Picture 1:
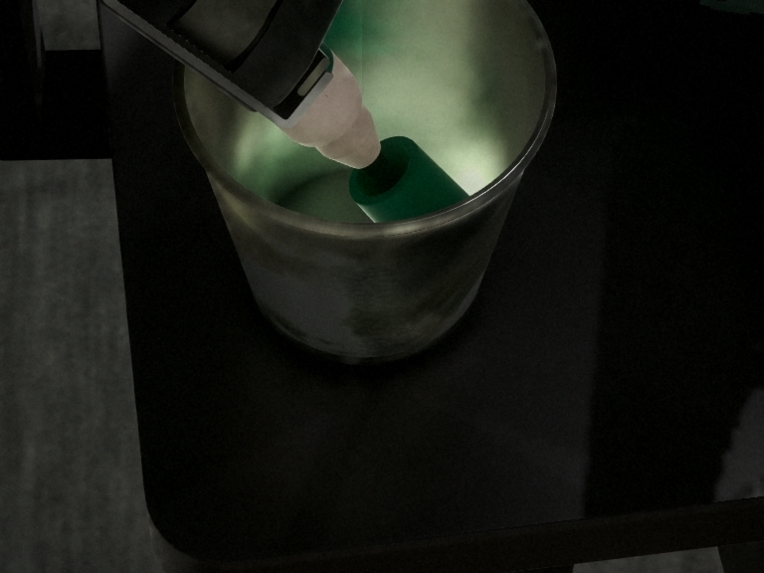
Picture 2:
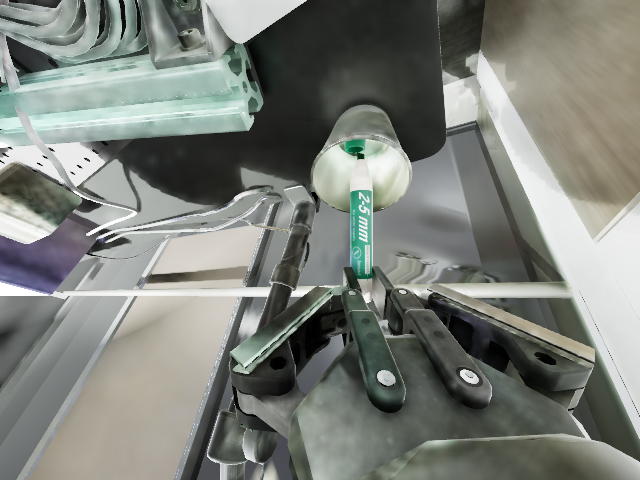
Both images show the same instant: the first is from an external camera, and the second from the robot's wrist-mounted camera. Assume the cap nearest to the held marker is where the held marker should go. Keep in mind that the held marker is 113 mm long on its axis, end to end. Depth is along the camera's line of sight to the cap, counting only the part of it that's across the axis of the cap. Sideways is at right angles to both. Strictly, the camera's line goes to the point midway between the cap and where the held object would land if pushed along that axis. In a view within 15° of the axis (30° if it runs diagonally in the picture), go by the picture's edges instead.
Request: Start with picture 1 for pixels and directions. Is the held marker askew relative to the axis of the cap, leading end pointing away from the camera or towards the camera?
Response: Away

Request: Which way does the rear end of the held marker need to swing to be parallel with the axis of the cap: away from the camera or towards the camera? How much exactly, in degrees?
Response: Away, 2 degrees

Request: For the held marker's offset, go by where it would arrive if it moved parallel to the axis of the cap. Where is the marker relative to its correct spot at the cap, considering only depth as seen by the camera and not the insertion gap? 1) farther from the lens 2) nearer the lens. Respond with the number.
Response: 2

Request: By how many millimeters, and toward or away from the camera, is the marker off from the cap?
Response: 5 mm toward the camera.

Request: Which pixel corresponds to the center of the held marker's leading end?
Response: x=383, y=170

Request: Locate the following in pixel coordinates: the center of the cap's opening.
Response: x=382, y=169

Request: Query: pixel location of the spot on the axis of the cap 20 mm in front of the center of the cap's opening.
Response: x=324, y=109

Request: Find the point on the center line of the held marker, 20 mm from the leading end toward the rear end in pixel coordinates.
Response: x=326, y=110

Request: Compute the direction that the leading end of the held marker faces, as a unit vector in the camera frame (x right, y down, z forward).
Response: [0.53, 0.53, 0.66]

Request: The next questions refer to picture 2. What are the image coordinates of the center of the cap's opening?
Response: x=355, y=149

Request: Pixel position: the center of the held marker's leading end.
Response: x=360, y=152

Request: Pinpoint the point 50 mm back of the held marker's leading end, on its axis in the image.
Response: x=360, y=217

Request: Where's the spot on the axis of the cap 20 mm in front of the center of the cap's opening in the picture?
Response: x=354, y=175

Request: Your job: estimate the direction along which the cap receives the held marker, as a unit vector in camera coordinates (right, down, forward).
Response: [0.01, -1.00, -0.02]

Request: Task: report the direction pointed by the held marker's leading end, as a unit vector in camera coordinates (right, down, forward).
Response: [0.00, -1.00, 0.02]

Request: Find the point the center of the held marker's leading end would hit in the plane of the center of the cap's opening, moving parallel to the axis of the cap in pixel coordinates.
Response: x=360, y=147

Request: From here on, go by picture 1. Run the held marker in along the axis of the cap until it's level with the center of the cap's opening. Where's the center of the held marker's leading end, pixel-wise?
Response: x=394, y=182
